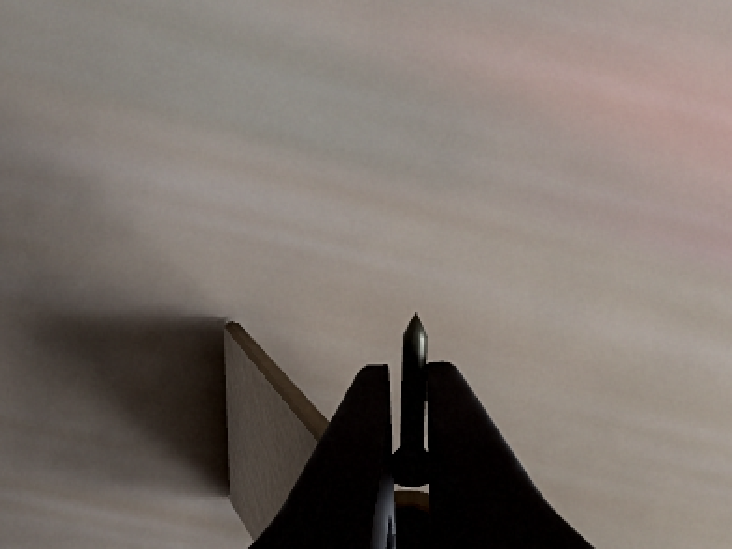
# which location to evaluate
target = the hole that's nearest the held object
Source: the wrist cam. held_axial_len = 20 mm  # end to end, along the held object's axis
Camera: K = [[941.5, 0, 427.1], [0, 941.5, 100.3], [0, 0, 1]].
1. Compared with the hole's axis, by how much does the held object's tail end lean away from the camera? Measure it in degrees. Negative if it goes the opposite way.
1

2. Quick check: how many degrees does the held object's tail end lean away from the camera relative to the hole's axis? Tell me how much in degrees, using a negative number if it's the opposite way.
1

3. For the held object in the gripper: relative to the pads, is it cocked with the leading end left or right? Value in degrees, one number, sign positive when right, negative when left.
-3

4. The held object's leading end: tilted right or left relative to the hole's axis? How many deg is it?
0°

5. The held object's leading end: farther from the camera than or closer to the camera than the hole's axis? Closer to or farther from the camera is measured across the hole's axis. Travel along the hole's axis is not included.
Farther

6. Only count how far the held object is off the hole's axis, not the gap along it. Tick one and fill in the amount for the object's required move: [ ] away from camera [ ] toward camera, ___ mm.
Toward camera, 1.9 mm
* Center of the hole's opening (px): (406, 525)
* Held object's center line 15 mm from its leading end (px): (414, 352)
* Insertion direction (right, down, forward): [-0.02, 0.97, 0.25]
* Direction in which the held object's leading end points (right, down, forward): [-0.03, 0.97, 0.23]
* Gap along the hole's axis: 5.8 mm
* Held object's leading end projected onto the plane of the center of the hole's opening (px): (410, 514)
